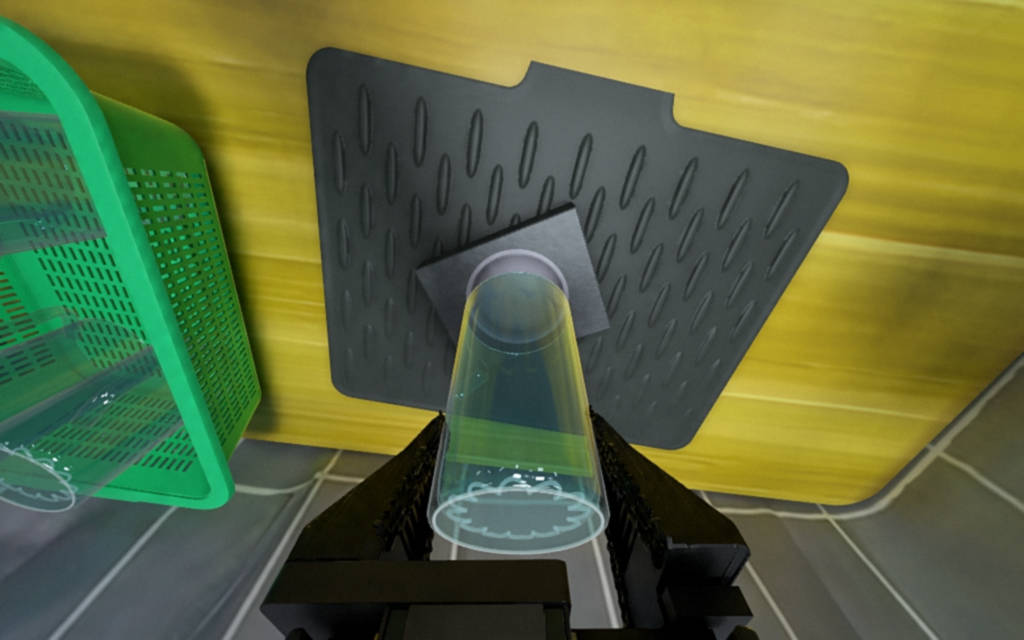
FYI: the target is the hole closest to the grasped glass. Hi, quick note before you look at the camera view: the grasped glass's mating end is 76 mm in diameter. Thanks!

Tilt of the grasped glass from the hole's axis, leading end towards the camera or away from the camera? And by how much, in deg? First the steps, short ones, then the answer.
If it were straight, the grasped glass would be seen about 27° from end-on
It's seen about 38° from end-on
Its back end leans 38 - 27 = 11° away from the camera, so its leading end points towards the camera
=> Towards, 11°

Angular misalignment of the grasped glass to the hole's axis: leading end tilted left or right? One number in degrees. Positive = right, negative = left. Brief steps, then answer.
Leading end at [517, 316]
50 mm back along its center line: [517, 368]
If it were straight, that would be at [515, 355]
The difference has a component of 2.6 px right
At about 1.69 px/mm, that's 2.6 / 1.69 = 1.5 mm
Its back end leans asin(1.5 / 50) = 2° that way, so its leading end points left
=> -2

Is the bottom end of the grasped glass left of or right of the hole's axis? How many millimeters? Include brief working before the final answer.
Leading end at [517, 316], hole at [517, 299]
Gap along the axis ≈ 32.7 mm
Pushed straight in, it lands at [517, 299]
Its miss has a component of 0.7 px right
Scale that way ≈ 1.22 px/mm
Offset = 0.7 / 1.22 = 0.6 mm
=> Right, 0.6 mm

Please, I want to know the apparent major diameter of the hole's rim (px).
94 px

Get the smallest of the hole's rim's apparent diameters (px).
86 px

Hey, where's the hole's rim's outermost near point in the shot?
[519, 253]

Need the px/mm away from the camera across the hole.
1.1

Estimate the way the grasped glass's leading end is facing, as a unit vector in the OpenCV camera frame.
[0.01, -0.63, 0.78]

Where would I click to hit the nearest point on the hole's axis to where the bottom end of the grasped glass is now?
[516, 317]

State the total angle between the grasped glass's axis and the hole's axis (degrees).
12°
